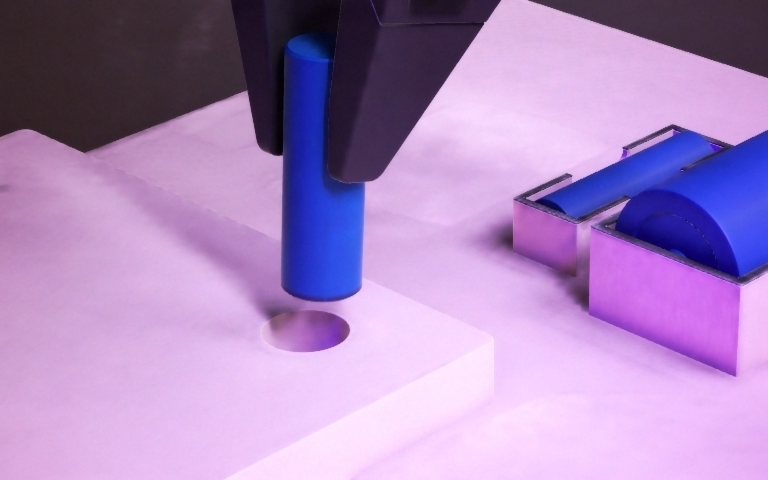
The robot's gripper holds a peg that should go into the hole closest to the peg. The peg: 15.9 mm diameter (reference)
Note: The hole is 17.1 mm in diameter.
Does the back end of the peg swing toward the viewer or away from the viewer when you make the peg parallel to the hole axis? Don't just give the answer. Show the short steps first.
Lower end at [321, 286]
30 mm back along its center line: [324, 142]
If it were straight, that would be at [316, 145]
The difference has a component of 2.7 px away from the viewer
At about 2.15 px/mm, that's 2.7 / 2.15 = 1.3 mm
Its back end leans asin(1.3 / 30) = 2° that way, so its lower end points toward the viewer
Final answer: toward
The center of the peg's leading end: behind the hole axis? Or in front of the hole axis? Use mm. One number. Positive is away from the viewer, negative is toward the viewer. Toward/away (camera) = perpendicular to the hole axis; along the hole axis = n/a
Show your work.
Lower end at [321, 286], hole at [305, 330]
Gap along the axis ≈ 9.4 mm
Pushed straight in, it lands at [322, 328]
Its miss has a component of 1.2 px away from the viewer
Scale that way ≈ 2.42 px/mm
Offset = 1.2 / 2.42 = 0.5 mm
Final answer: +0.5
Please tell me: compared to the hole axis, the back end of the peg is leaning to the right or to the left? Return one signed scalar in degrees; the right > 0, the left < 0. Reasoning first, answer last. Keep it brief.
Lower end at [321, 286]
30 mm back along its center line: [324, 142]
If it were straight, that would be at [316, 145]
The difference has a component of 8.4 px to the right
At about 5.28 px/mm, that's 8.4 / 5.28 = 1.6 mm
Its back end leans asin(1.6 / 30) = 3° that way, so its lower end points to the left
Final answer: +3
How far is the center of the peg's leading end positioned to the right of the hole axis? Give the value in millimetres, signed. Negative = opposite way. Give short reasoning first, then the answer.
Lower end at [321, 286], hole at [305, 330]
Gap along the axis ≈ 9.4 mm
Pushed straight in, it lands at [322, 328]
Its miss has a component of 17.2 px to the right
Scale that way ≈ 5.1 px/mm
Offset = 17.2 / 5.1 = 3.4 mm
Final answer: +3.4
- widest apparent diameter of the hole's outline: 88 px
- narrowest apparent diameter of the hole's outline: 42 px
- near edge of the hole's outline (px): [306, 351]
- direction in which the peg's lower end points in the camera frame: [-0.03, 0.91, 0.40]
